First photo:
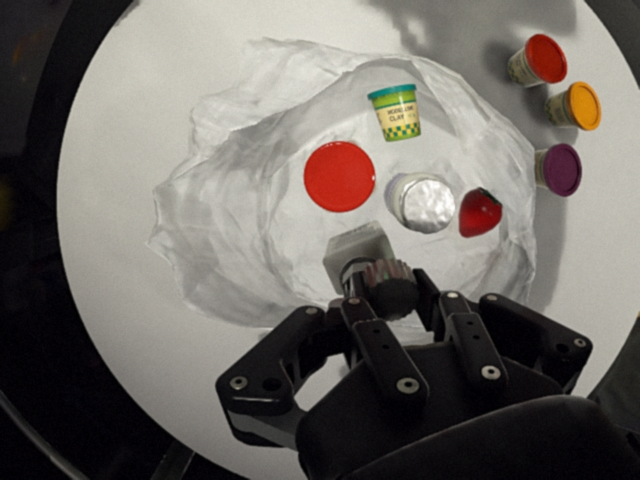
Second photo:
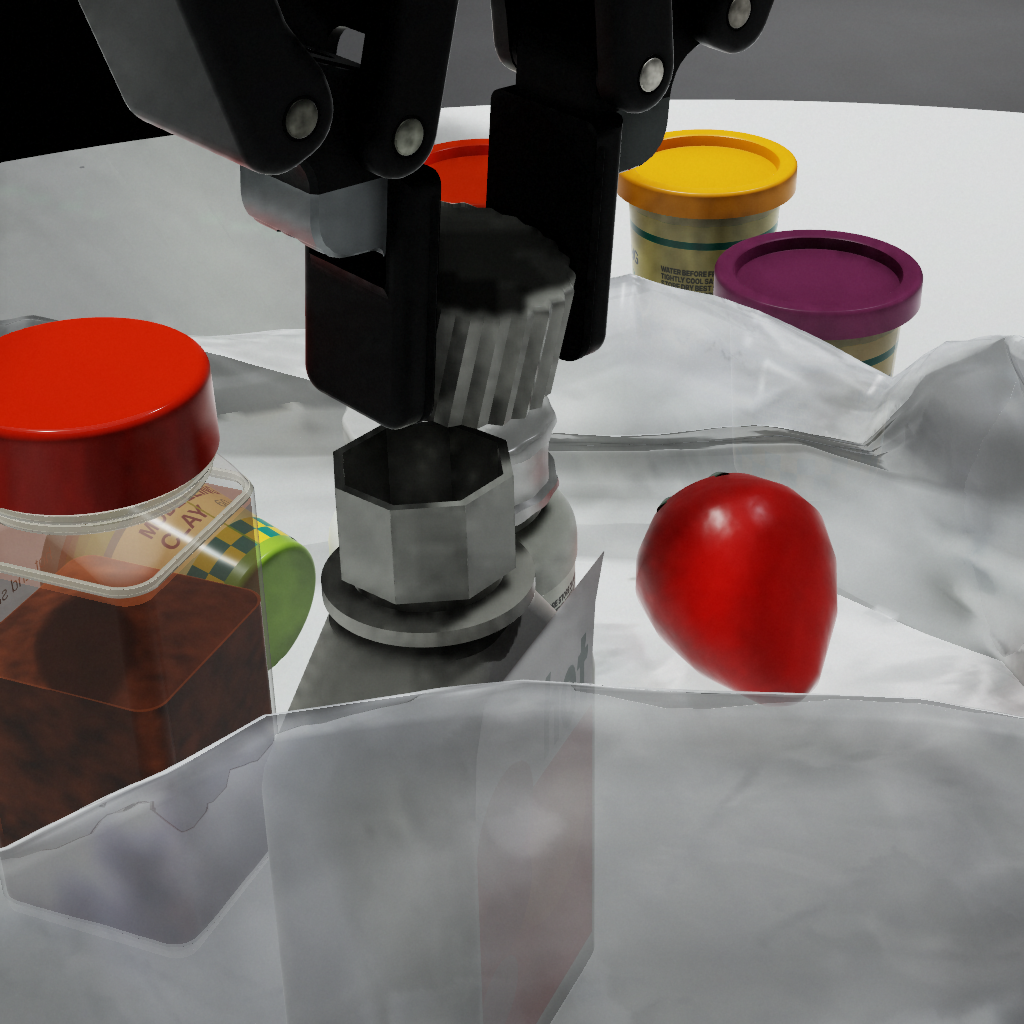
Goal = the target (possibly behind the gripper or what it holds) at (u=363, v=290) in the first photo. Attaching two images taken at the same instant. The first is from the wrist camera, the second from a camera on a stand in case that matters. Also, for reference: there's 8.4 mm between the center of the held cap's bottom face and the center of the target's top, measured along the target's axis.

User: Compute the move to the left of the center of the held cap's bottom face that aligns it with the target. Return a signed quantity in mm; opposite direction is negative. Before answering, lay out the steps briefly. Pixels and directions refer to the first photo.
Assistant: Leading end at (386, 281), target at (363, 290)
Gap along the axis ≈ 8.4 mm
Pushed straight on, it lands at (384, 276)
Its miss has a component of 23.5 px to the right
Scale that way ≈ 1.6 px/mm
Offset = 23.5 / 1.6 = 14.7 mm
=> 14.7

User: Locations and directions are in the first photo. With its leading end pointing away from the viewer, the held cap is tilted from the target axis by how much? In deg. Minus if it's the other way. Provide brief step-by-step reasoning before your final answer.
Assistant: If it were straight, the held cap would be seen about 24° from end-on
It's seen about 38° from end-on
Its rear end leans 38 - 24 = 14° away from the viewer, so its leading end points toward the viewer
=> -14

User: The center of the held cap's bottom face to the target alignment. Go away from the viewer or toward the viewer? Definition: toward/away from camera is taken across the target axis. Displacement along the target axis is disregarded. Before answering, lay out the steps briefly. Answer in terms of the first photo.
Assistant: The first photo: leading end at (386, 281), target at (363, 290)
The second photo: leading end at (444, 363), target at (422, 463)
Let g be the gap along the axis, d the offset away from the first photo's camera, and s the offset to the right in the first photo
s ≈ 14.7 mm
In the first photo it looks -3.7 mm out along the axis: 0.41 g + 0.91 d - 0.09 s = -3.7
In the second photo it looks 14.9 mm out along the axis: 0.87 g - 0.3 d + 0.39 s = 14.9
Solving: g = 8.3 mm, d = -6.4 mm
=> away

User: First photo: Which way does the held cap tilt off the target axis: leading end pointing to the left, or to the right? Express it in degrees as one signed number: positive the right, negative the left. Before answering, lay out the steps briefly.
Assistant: Leading end at (386, 281)
10 mm back along its center line: (389, 291)
If it were straight, that would be at (388, 288)
The difference has a component of 0.4 px to the right
At about 1.77 px/mm, that's 0.4 / 1.77 = 0.2 mm
Its rear end leans asin(0.2 / 10) = 1° that way, so its leading end points to the left
=> -1
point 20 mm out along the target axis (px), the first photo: (365, 304)
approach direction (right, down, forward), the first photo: [0.10, -0.25, 0.96]
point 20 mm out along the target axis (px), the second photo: (416, 339)
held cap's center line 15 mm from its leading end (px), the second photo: (462, 278)
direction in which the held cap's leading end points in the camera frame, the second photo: [-0.19, 0.78, 0.60]
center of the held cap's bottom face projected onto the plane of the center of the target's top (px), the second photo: (446, 412)

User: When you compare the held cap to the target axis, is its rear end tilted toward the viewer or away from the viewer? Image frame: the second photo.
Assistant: toward

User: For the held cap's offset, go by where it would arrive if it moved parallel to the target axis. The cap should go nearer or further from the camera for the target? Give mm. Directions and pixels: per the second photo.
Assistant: Nearer, 15.6 mm.

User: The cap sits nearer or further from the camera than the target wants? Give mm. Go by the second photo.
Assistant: Further, 15.6 mm.
